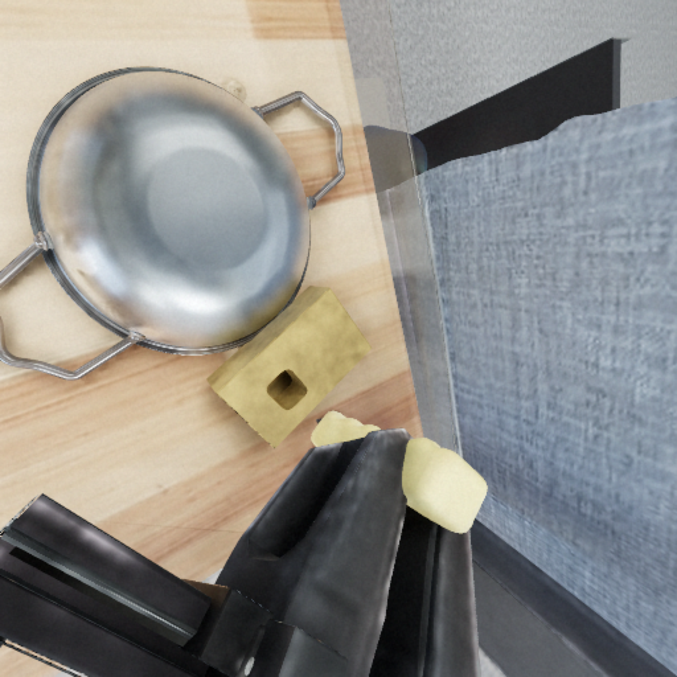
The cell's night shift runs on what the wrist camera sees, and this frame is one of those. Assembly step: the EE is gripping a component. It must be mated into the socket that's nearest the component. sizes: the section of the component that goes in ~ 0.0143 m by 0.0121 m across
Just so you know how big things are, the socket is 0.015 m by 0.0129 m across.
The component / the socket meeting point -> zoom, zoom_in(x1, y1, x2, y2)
zoom_in(240, 350, 520, 630)
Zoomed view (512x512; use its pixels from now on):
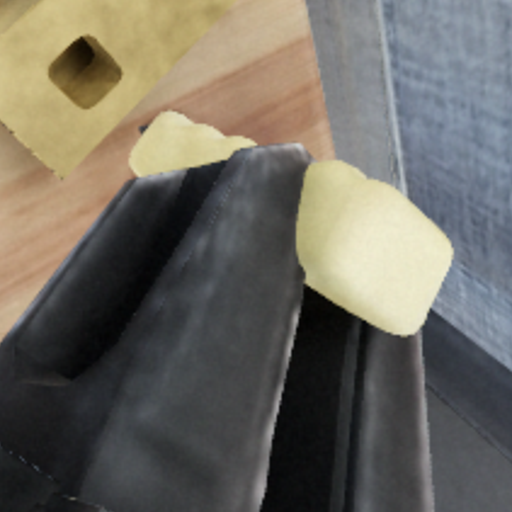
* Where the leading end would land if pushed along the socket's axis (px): [89, 89]
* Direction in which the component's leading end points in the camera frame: [-0.43, 0.05, 0.90]
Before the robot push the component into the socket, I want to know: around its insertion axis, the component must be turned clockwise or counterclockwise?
Clockwise
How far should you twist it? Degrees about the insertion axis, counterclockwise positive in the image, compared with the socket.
-7.9
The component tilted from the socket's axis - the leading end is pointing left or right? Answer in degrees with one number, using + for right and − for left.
+3.5
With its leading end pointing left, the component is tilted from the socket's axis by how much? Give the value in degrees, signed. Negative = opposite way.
-3.5
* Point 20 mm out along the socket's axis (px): [125, 103]
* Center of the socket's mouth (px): [86, 73]
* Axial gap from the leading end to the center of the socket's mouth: 36 mm
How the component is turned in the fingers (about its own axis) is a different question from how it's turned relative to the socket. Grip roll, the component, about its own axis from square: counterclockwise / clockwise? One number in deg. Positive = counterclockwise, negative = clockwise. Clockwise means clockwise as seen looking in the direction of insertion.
+3.3
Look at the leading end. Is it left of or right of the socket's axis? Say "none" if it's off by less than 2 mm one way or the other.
none
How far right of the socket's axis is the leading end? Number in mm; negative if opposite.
+1
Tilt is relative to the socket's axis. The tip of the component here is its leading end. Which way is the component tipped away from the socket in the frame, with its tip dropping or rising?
dropping
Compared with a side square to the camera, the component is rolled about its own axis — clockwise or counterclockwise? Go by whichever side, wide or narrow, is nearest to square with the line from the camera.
Clockwise
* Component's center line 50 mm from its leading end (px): [375, 249]
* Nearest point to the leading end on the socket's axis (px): [166, 134]
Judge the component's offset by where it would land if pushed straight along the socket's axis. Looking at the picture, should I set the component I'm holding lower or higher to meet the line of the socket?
higher
